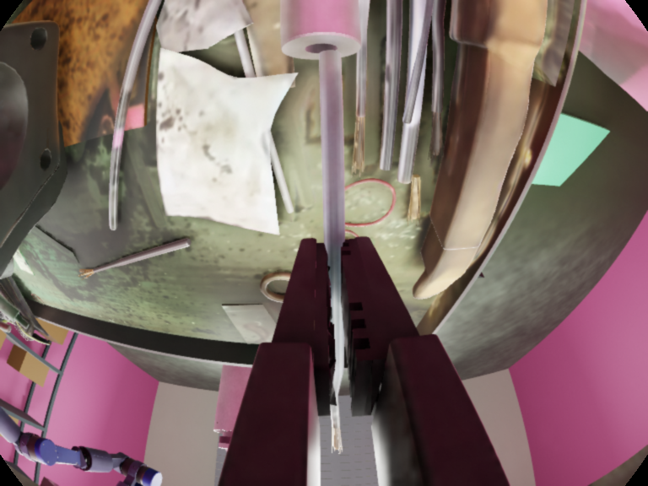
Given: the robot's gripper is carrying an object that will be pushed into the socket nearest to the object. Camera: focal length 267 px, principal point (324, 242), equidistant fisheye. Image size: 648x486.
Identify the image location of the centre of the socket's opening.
(321, 48)

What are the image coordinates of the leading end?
(329, 53)

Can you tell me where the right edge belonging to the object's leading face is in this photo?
(340, 53)

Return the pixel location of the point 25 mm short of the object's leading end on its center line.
(333, 161)

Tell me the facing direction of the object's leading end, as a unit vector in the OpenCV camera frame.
[-0.03, -0.93, -0.36]

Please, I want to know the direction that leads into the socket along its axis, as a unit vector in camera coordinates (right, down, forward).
[-0.03, -0.93, -0.38]

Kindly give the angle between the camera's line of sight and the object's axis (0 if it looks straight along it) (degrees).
70.2

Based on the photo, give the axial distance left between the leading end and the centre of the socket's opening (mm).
1.9

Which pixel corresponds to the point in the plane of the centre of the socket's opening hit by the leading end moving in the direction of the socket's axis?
(329, 46)

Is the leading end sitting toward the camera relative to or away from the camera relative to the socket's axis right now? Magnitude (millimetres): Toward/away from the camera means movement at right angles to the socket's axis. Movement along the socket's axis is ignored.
1.7 mm toward

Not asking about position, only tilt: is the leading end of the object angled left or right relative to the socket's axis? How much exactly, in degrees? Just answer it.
0.1° left

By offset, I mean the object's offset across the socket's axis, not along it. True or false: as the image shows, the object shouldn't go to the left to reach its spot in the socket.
False

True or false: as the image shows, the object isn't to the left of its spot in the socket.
True

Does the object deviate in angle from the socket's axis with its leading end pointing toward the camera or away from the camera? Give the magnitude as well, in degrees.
1.2° away

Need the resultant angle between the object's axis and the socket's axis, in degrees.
1.2
